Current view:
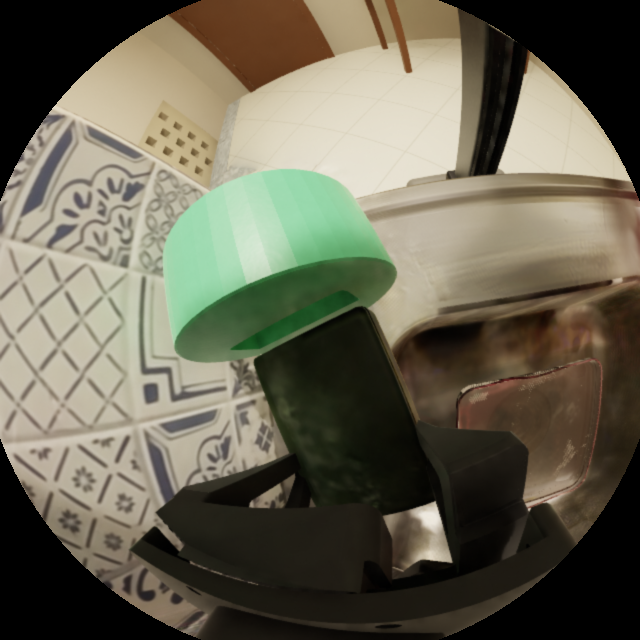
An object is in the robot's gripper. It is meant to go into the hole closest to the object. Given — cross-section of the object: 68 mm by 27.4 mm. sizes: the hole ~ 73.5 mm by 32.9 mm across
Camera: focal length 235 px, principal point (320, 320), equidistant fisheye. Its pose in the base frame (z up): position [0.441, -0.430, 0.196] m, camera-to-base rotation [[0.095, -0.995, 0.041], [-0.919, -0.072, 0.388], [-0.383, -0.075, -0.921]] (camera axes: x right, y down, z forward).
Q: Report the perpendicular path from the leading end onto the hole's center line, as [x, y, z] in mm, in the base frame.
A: [-3.5, 6.3, 2.1]
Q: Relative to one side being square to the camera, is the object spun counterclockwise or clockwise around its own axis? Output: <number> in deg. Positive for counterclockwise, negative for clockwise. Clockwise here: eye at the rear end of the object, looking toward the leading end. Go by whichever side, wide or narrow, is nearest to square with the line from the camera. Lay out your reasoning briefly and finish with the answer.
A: Across its leading end, its midline runs from (263, 356) to (365, 305)
Square to the camera, that would run from (252, 356) to (365, 310)
So it's rolled about 23° counterclockwise
So: 23
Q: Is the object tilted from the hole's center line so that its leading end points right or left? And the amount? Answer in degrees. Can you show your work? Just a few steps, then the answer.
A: Leading end at (309, 333)
50 mm back along its center line: (346, 421)
If it were straight, that would be at (344, 422)
The difference has a component of 1.7 px right
At about 1.95 px/mm, that's 1.7 / 1.95 = 0.9 mm
Its rear end leans asin(0.9 / 50) = 1° that way, so its leading end points left
So: left, 1°
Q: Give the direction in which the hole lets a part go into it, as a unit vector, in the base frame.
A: [0.87, 0.48, 0.00]
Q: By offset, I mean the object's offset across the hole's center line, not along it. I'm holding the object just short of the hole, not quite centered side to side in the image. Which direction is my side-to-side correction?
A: Leftward.
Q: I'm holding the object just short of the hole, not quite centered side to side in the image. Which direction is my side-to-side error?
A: Rightward.
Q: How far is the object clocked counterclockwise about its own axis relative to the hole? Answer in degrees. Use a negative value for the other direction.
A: 0
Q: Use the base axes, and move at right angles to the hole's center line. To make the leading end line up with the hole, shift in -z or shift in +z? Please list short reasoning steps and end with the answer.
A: Move right ≈ -7.4 mm, along [0.44, -0.80, -0.42]
Move away from the camera ≈ 1.1 mm, along [-0.20, 0.36, -0.91]
z: -7.4 × -0.42 + 1.1 × -0.91 = 2.1 mm
So: +z
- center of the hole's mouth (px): (291, 325)
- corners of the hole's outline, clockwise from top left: (224, 350), (342, 287), (359, 299), (259, 349)
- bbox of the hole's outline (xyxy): [224, 287, 359, 350]
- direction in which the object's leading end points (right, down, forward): [-0.38, -0.90, 0.23]
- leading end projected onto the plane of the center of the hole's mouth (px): (303, 319)
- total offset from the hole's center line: 7.5 mm
